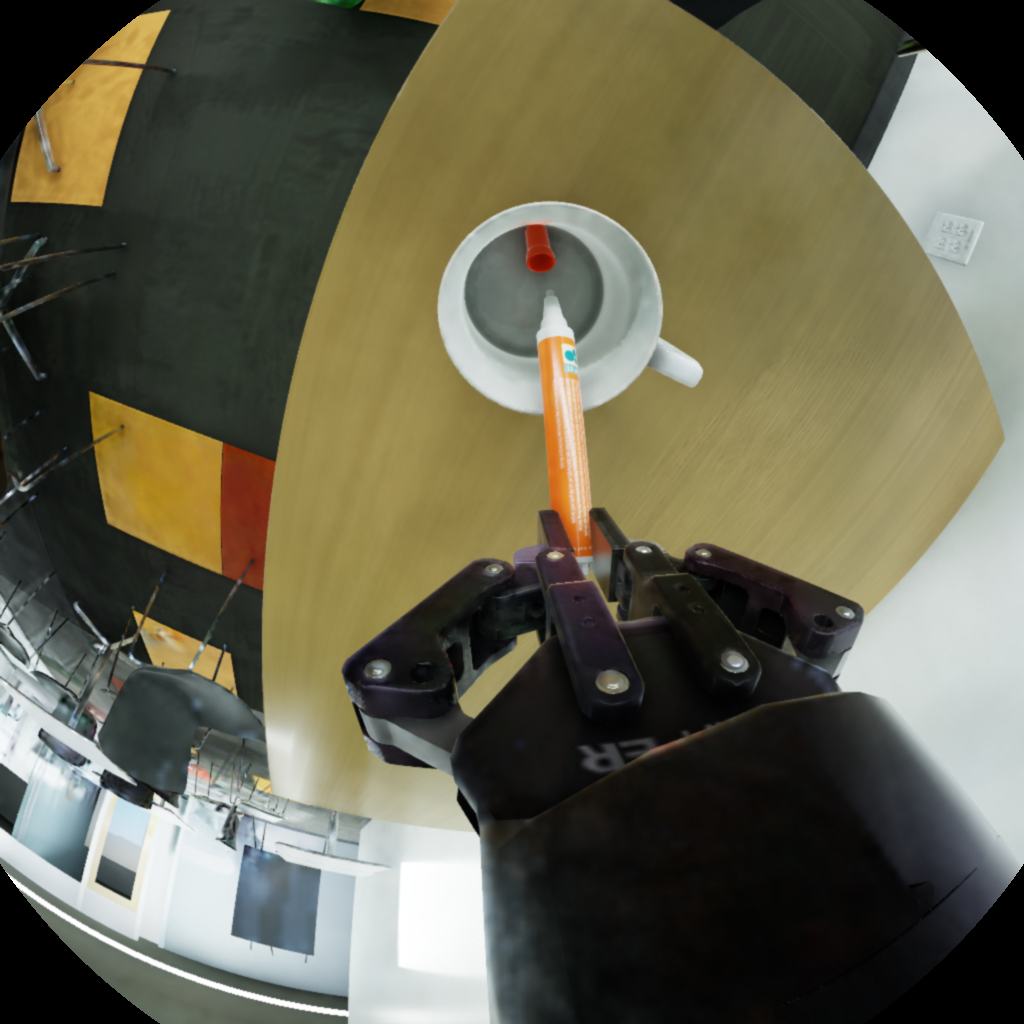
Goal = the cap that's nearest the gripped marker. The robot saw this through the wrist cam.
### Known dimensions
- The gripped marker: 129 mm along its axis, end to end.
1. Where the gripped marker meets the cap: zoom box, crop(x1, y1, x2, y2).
crop(480, 190, 630, 340)
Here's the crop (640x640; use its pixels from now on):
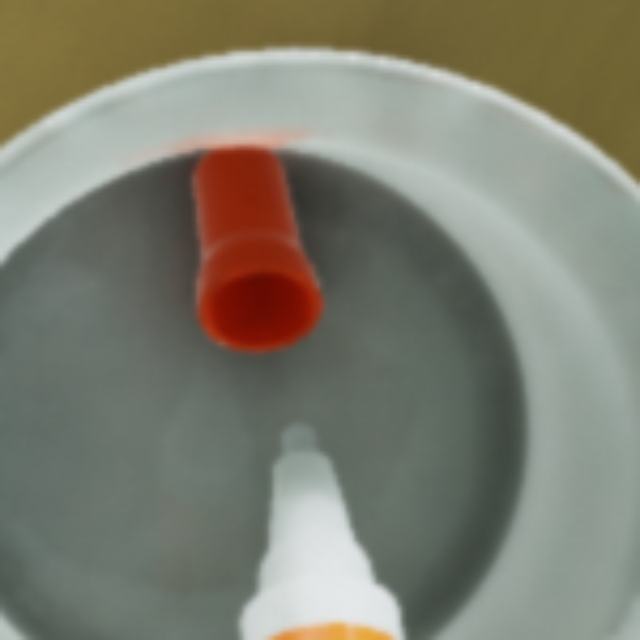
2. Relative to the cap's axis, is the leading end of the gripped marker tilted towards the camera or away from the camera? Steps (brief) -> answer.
Leading end at (298, 429)
20 mm back along its center line: (315, 578)
If it were straight, that would be at (319, 566)
The difference has a component of 12.5 px away from the camera
At about 5.71 px/mm, that's 12.5 / 5.71 = 2.2 mm
Its back end leans asin(2.2 / 20) = 6° that way, so its leading end points towards the camera
Answer: towards
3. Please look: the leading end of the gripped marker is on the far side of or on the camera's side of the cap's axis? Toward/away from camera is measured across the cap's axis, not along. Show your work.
Leading end at (298, 429), cap at (260, 309)
Gap along the axis ≈ 29.6 mm
Pushed straight in, it lands at (269, 257)
Its miss has a component of 50.0 px towards the camera
Scale that way ≈ 5.76 px/mm
Offset = 50.0 / 5.76 = 8.7 mm
Answer: camera's side
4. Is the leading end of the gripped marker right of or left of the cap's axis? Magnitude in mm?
right, 2.1 mm
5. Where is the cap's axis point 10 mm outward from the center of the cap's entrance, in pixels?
(269, 363)
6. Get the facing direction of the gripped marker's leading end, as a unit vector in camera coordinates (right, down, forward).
[-0.06, -0.99, 0.12]
